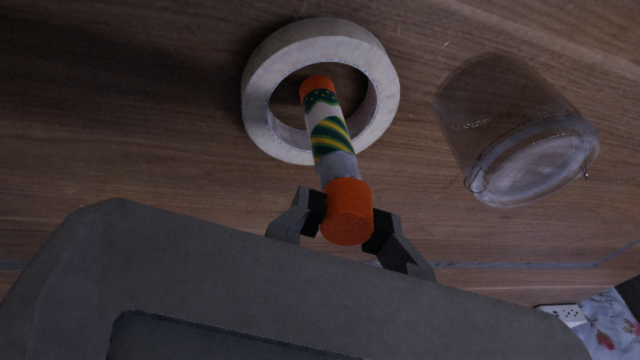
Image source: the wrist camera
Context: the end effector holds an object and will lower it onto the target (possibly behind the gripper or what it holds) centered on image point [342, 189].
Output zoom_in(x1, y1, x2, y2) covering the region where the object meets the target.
zoom_in(270, 120, 420, 270)
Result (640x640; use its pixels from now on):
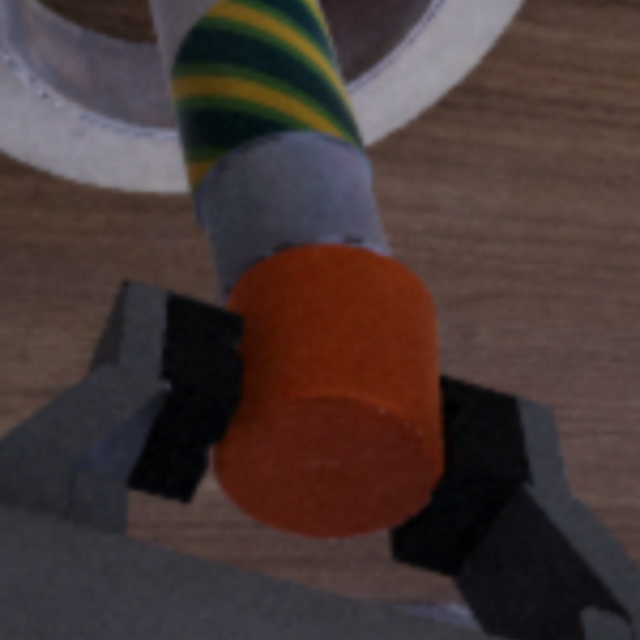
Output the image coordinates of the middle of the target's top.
[310, 297]
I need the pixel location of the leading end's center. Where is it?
[329, 321]
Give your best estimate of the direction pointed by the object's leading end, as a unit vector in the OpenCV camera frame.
[0.07, -0.68, 0.73]
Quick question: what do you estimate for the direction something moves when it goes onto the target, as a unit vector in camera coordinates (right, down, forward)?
[-0.17, -0.76, 0.63]
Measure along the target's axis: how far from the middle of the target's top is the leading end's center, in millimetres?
13 mm
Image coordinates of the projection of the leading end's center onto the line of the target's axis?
[330, 373]
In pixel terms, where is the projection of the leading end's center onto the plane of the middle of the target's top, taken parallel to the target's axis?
[308, 243]
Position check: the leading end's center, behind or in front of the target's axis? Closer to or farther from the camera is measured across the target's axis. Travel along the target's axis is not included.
In front
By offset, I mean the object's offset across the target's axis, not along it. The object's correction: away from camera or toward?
Away from the camera.
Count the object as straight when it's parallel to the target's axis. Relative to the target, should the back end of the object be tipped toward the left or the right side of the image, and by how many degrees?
Toward the right side, 11.7 degrees
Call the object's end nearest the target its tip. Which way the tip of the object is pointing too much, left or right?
It points too much to the right.
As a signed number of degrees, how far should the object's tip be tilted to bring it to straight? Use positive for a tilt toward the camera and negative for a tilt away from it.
+10.1°
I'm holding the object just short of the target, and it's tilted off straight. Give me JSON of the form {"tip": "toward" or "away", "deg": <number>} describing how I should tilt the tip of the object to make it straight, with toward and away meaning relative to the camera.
{"tip": "toward", "deg": 10.1}
